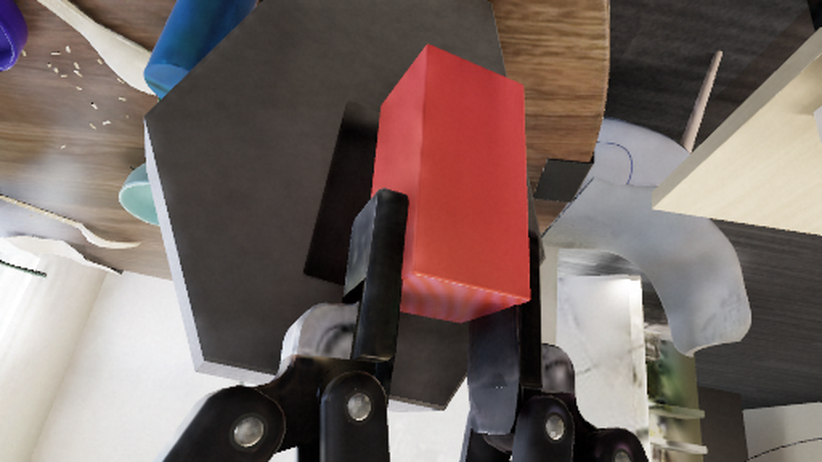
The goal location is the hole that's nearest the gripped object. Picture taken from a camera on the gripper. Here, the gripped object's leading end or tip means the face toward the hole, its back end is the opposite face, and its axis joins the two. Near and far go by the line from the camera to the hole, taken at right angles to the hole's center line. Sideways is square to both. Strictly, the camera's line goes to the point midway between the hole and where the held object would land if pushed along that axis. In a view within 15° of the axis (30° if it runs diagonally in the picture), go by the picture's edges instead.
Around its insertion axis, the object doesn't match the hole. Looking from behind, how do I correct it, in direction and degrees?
Clockwise by 4.9°
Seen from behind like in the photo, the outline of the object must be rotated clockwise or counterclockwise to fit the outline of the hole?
clockwise
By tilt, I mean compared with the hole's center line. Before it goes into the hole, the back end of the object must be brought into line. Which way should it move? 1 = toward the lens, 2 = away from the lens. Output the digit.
1
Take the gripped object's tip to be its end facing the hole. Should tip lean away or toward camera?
away
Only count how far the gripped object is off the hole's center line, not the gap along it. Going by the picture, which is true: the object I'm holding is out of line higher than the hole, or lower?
lower
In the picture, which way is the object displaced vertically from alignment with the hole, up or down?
Down
